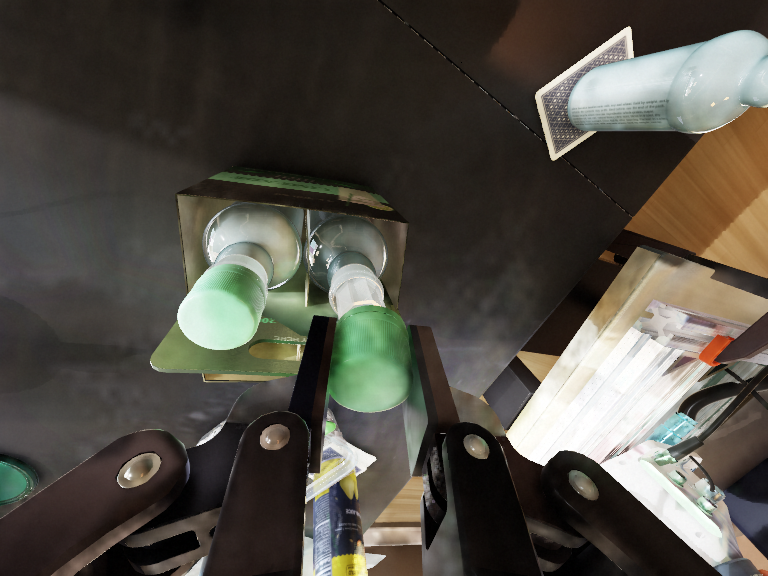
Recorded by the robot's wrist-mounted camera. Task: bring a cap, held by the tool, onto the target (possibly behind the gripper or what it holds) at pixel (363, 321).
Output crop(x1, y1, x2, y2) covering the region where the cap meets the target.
crop(330, 240, 520, 430)
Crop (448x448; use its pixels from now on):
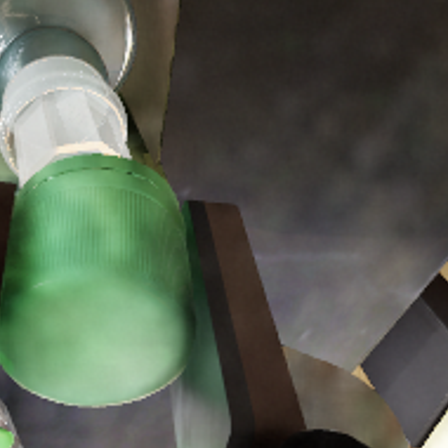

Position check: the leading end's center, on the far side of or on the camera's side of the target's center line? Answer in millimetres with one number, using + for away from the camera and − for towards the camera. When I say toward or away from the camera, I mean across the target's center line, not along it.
-5

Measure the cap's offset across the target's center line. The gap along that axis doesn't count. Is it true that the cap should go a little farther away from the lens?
Yes

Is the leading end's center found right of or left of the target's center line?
right

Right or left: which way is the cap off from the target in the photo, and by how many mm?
Right, 1 mm

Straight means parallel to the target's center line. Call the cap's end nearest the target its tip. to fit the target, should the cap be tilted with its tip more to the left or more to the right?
left

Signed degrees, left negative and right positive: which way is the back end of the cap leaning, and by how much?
-11°

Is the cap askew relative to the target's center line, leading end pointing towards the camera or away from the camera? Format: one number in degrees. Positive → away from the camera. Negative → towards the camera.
-3

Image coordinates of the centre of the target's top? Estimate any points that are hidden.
(79, 192)

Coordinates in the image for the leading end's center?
(96, 220)

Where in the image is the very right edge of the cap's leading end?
(180, 207)

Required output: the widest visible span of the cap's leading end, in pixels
169 px

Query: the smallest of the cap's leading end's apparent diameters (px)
127 px

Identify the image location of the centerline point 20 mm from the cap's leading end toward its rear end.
(95, 330)

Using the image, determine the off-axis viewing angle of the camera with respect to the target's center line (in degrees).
36°

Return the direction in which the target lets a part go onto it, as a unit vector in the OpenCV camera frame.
[-0.21, -0.47, 0.86]

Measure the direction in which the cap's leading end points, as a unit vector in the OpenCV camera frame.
[-0.03, -0.54, 0.84]

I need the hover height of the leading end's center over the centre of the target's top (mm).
14 mm

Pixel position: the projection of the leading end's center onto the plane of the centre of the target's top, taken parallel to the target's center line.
(81, 168)
